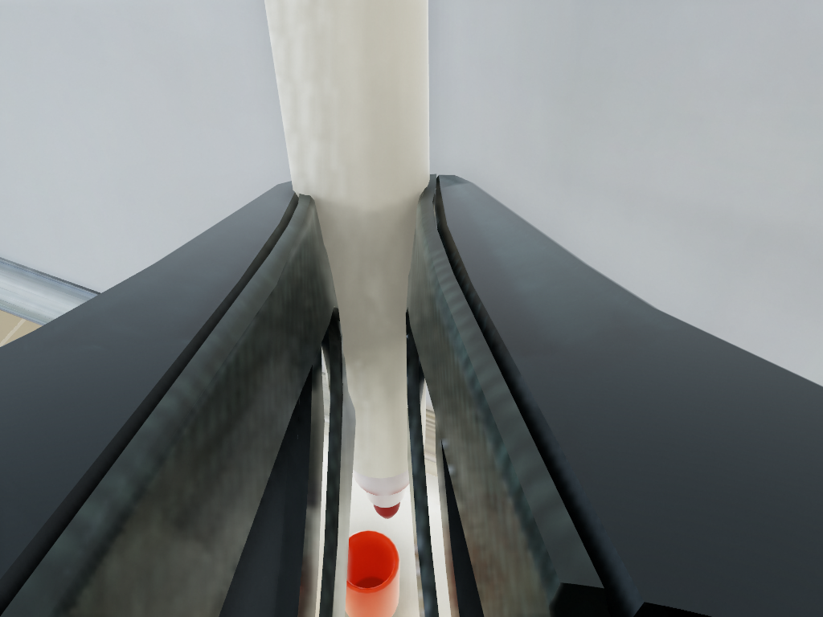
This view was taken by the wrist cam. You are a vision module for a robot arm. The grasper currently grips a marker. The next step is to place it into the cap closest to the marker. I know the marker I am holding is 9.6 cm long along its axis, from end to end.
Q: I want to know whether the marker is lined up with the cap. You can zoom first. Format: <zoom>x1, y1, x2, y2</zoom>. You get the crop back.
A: <zoom>240, 327, 530, 617</zoom>
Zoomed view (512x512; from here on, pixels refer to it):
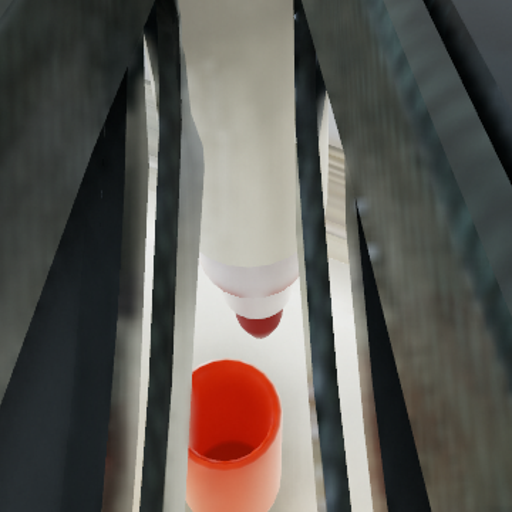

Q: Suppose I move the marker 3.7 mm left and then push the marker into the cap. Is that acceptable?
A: No. Swing the marker's back end 5 degrees closer to the camera, pivoting on its lower end. Then make that move, and slide it straight in.
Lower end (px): [260, 330]
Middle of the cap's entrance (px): [225, 411]
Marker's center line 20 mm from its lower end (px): [250, 201]
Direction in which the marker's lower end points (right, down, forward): [0.01, 0.66, 0.75]
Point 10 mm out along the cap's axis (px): [220, 375]
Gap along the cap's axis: 20.7 mm
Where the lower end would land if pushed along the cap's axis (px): [265, 412]
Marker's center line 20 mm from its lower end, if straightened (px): [254, 223]
